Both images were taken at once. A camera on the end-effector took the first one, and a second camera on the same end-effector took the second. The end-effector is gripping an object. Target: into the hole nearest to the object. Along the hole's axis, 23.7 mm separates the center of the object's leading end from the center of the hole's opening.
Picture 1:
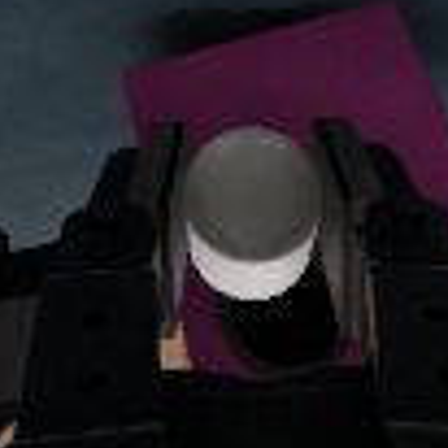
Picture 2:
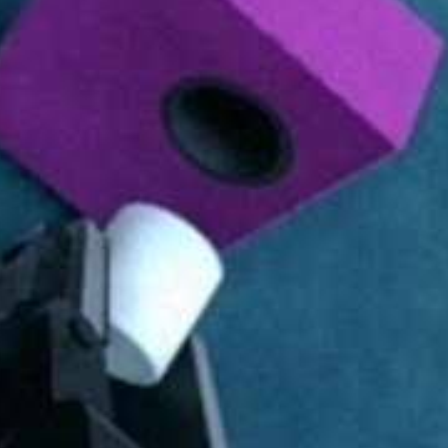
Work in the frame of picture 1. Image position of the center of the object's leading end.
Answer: (250,234)
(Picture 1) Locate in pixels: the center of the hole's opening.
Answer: (287,302)
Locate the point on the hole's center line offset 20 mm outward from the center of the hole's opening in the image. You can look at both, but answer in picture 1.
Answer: (291,287)
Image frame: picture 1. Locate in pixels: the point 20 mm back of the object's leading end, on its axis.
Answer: (252,200)
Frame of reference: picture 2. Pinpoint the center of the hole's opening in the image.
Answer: (224,134)
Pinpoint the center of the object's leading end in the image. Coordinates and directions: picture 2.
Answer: (168,246)
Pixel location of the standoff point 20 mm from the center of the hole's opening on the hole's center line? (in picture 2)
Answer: (184,199)
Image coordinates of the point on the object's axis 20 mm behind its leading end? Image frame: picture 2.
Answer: (115,323)
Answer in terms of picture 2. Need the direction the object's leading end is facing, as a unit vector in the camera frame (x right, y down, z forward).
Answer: [0.50, -0.64, 0.59]
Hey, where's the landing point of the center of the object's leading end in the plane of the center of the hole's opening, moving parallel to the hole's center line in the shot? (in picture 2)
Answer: (215,169)
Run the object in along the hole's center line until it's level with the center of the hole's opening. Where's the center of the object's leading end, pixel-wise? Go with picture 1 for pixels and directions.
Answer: (250,257)
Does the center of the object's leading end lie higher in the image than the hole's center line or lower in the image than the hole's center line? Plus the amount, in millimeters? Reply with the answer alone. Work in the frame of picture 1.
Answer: Higher, 10 mm
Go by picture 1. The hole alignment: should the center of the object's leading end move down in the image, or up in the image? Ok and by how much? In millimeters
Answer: Down, 10 mm
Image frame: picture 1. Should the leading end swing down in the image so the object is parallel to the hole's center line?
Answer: No
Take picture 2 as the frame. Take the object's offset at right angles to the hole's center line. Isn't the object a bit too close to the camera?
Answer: No
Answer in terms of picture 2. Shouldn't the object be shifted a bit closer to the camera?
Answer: Yes
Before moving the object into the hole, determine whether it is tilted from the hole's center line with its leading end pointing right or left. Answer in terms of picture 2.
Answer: Right
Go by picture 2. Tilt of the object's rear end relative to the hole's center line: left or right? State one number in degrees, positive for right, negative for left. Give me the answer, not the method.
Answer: -3
